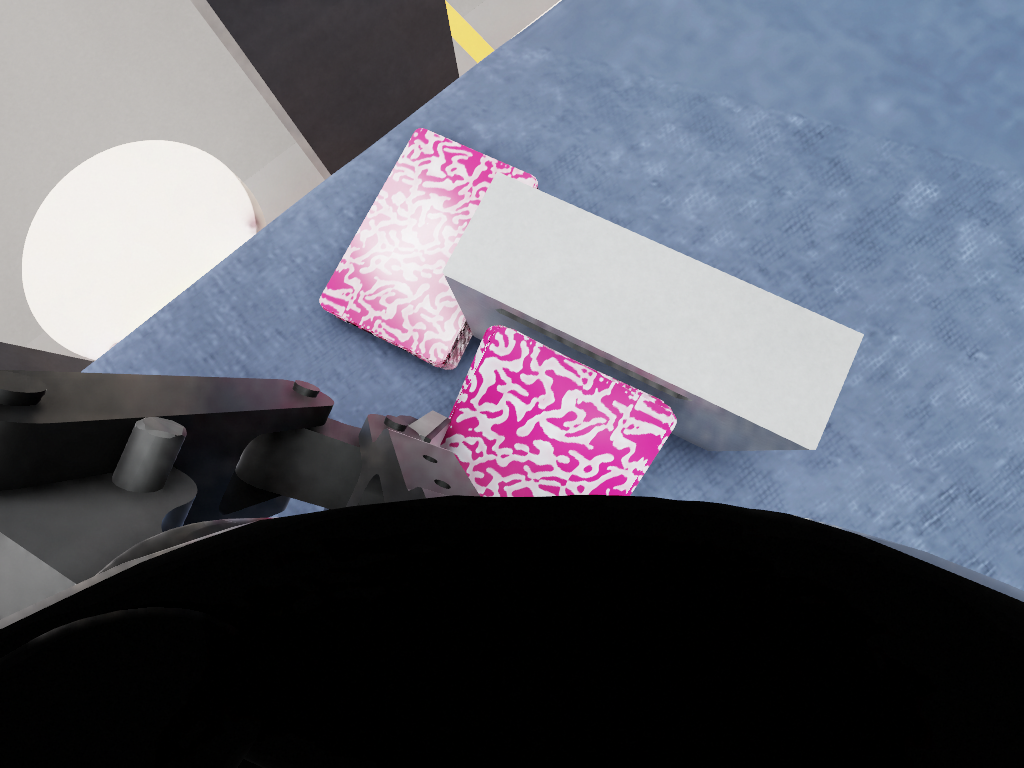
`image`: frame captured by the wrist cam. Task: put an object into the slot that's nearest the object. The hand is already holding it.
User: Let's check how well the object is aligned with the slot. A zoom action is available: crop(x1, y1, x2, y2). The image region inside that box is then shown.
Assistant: crop(460, 280, 780, 600)
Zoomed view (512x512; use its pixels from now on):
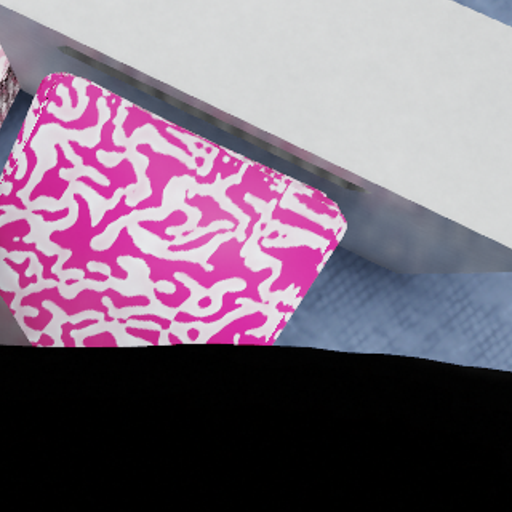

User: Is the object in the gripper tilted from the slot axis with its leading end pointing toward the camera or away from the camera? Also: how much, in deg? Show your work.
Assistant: If it were straight, the object would be seen about 77° from end-on
It's seen about 98° from end-on
Its tail end leans 98 - 77 = 21° away from the camera, so its leading end points toward the camera
Answer: Toward, 21°

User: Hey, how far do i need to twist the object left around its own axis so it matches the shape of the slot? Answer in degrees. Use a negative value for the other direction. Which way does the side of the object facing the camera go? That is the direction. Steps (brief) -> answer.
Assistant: Across its leading end, its midline runs from (64, 66) to (341, 201)
Matched to the slot, that would run from (67, 65) to (345, 205)
So it's rolled about 7° right
Answer: 7

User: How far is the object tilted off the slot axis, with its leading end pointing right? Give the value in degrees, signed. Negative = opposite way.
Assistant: 1

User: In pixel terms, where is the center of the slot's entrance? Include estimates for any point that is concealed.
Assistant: (208, 118)

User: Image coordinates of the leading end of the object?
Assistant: (203, 134)

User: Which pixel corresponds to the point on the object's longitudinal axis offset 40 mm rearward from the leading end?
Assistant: (107, 315)

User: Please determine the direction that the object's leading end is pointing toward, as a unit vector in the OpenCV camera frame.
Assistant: [0.42, -0.87, -0.25]

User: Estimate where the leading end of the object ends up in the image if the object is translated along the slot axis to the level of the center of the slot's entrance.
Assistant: (210, 119)

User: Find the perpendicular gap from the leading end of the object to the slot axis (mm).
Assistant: 0.7 mm
